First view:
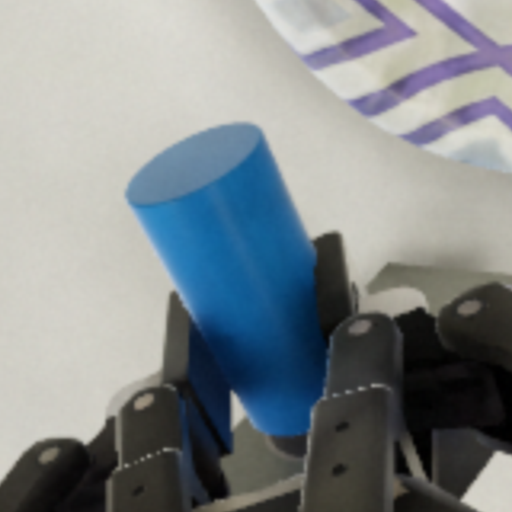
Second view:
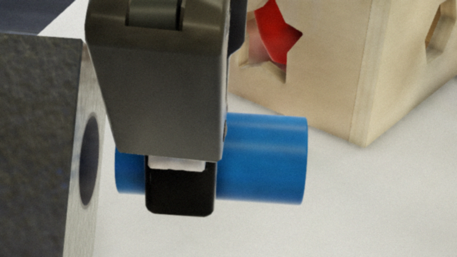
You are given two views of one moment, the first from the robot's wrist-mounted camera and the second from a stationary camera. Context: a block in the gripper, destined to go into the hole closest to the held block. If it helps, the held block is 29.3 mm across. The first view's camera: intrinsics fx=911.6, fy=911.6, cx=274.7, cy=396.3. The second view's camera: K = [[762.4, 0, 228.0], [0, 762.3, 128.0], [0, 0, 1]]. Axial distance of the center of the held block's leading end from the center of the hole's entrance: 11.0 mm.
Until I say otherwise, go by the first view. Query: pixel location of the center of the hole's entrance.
[327, 411]
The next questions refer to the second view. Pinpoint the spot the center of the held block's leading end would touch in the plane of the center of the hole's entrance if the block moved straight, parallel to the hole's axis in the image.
[89, 147]
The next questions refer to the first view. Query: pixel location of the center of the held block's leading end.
[307, 391]
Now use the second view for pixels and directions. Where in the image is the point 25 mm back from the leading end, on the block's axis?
[197, 154]
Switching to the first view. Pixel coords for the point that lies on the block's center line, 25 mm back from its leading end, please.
[264, 305]
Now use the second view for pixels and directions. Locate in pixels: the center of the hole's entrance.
[89, 160]
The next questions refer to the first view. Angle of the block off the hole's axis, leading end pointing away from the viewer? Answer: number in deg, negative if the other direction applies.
0
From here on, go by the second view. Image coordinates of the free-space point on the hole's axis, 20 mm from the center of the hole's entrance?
[149, 165]
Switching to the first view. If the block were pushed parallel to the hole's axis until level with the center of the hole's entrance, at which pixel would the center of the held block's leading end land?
[324, 426]
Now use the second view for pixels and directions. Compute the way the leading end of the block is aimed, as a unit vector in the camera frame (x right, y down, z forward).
[-1.00, -0.06, 0.02]
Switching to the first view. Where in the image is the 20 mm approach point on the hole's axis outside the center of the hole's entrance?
[296, 347]
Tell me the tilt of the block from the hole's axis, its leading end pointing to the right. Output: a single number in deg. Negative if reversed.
1
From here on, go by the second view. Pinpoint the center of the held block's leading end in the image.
[122, 149]
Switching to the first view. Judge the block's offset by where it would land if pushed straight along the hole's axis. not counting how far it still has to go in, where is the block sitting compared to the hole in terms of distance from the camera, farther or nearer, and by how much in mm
nearer, 4.5 mm
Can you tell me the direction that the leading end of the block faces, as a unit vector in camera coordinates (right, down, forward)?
[0.39, 0.73, 0.57]
